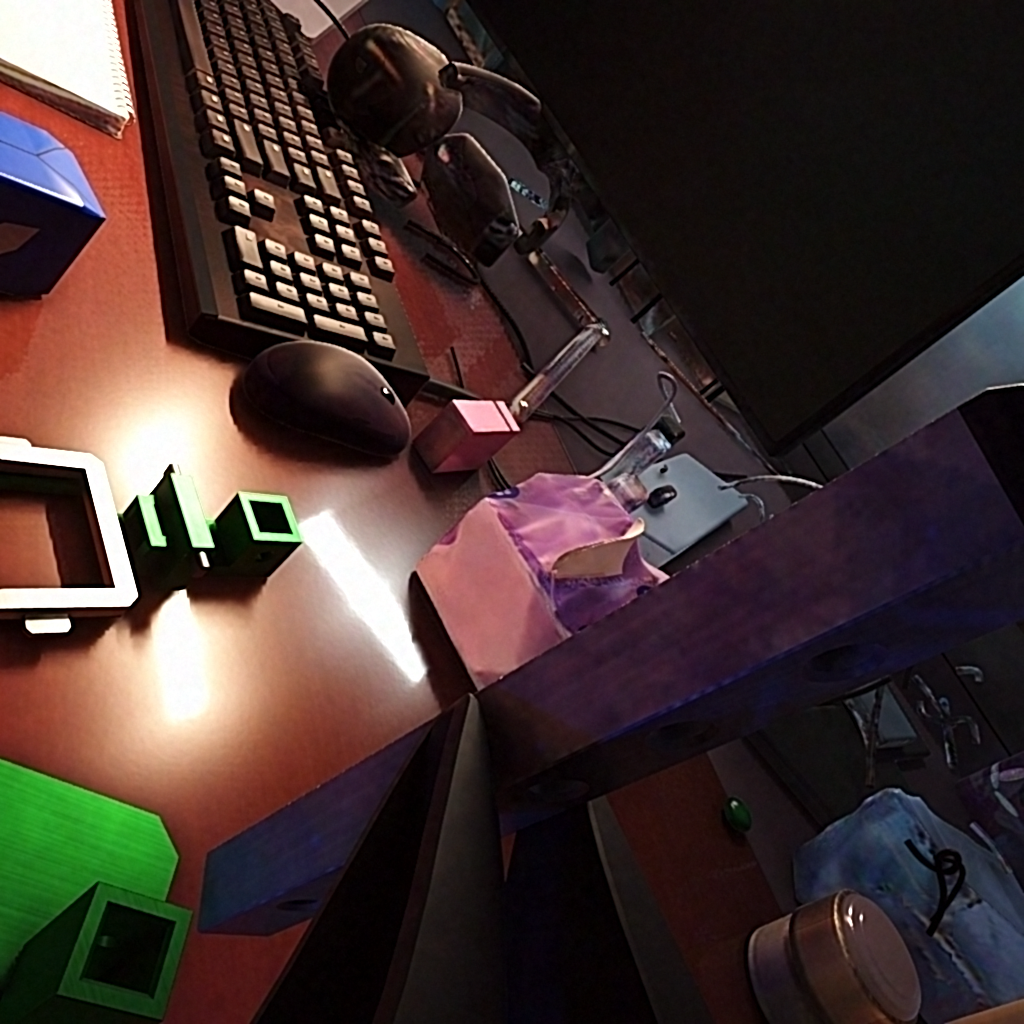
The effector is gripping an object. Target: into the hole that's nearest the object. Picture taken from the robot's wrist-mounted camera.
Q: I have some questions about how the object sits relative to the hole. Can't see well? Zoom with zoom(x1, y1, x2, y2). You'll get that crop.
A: zoom(0, 564, 460, 1024)
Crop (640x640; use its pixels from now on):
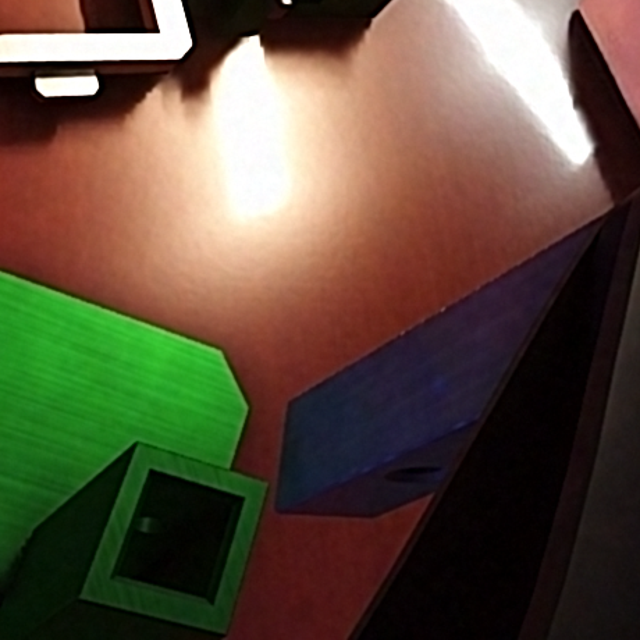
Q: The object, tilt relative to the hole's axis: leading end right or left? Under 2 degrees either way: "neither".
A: neither
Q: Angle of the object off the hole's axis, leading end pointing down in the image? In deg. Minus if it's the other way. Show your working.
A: Leading end at (321, 463)
30 mm back along its center line: (435, 406)
If it were straight, that would be at (441, 379)
The difference has a component of 27.3 px down in the image
At about 7.95 px/mm, that's 27.3 / 7.95 = 3.4 mm
Its tail end leans asin(3.4 / 30) = 7° that way, so its leading end points up in the image
Answer: -7
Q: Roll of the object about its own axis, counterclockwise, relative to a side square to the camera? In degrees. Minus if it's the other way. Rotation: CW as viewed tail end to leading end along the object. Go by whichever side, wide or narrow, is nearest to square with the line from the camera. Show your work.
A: Across its leading end, its midline runs from (316, 516) to (327, 413)
Square to the camera, that would run from (338, 511) to (305, 417)
So it's rolled about 28° clockwise
Answer: -28
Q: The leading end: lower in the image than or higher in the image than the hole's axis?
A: Lower
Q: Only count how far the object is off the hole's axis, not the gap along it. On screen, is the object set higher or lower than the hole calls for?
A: lower
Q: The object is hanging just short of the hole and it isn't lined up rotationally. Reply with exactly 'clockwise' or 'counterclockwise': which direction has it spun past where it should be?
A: counterclockwise
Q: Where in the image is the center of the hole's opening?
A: (180, 536)
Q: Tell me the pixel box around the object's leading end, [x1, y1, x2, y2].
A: [268, 409, 369, 518]
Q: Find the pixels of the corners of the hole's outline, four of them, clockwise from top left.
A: (151, 473), (241, 500), (210, 601), (114, 576)
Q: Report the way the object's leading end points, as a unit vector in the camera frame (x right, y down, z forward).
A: [-0.65, 0.50, 0.57]
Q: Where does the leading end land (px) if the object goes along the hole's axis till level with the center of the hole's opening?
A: (166, 572)
